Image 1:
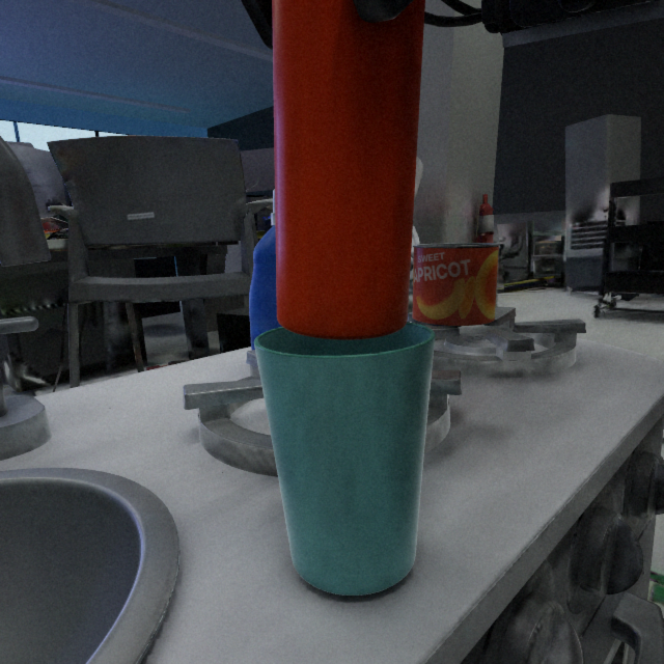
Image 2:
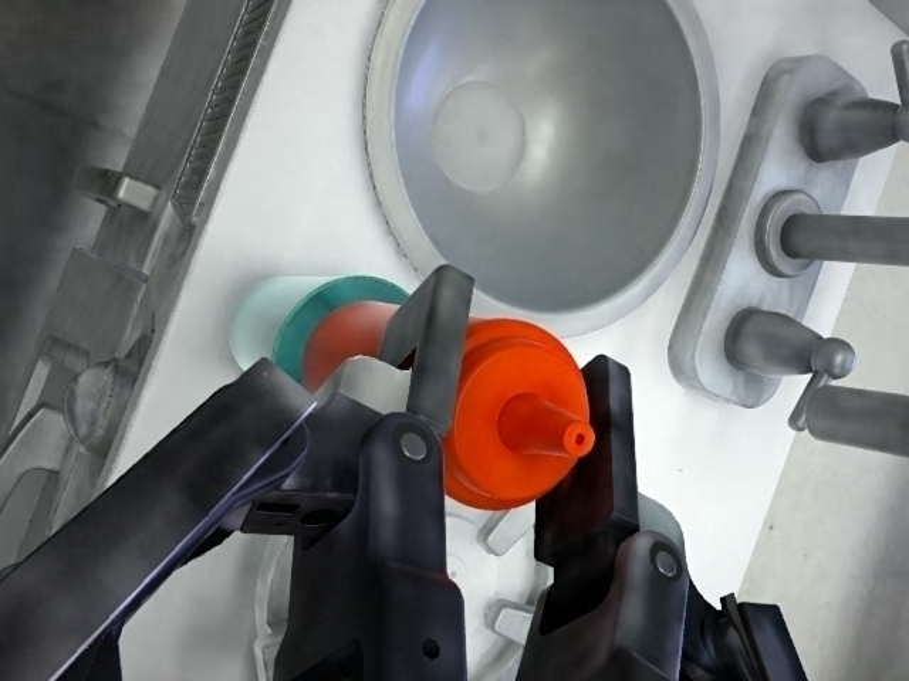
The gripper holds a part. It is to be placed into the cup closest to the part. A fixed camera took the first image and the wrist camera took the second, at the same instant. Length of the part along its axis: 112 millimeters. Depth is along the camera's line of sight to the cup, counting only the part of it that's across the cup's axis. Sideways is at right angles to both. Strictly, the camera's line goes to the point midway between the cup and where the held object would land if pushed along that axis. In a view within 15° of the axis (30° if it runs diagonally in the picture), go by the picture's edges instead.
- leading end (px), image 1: [341, 321]
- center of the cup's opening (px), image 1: [344, 334]
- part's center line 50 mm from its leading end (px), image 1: [345, 120]
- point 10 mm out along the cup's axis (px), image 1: [342, 297]
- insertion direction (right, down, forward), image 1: [0.05, 0.98, 0.20]
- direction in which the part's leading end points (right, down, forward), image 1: [-0.01, 0.95, 0.30]
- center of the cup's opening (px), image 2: [358, 364]
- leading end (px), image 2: [364, 365]
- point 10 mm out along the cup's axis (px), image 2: [372, 370]
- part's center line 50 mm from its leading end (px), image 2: [432, 389]
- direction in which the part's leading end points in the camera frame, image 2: [-0.39, -0.08, 0.92]
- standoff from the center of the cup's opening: 3.7 mm
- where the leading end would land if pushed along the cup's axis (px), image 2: [359, 362]
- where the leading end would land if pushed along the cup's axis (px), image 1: [342, 334]

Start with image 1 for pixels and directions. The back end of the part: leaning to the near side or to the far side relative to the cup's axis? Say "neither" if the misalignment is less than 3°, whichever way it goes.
near side

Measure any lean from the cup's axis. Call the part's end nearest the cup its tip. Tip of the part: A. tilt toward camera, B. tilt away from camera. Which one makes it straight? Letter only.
A

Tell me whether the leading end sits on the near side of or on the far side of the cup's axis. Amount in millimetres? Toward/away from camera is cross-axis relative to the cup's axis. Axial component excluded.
near side, 0.2 mm

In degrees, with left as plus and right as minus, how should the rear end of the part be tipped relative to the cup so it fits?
+3°

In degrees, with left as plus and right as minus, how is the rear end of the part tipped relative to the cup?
-3°

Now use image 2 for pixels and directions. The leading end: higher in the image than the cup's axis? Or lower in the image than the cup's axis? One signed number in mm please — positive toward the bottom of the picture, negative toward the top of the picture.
-0.5
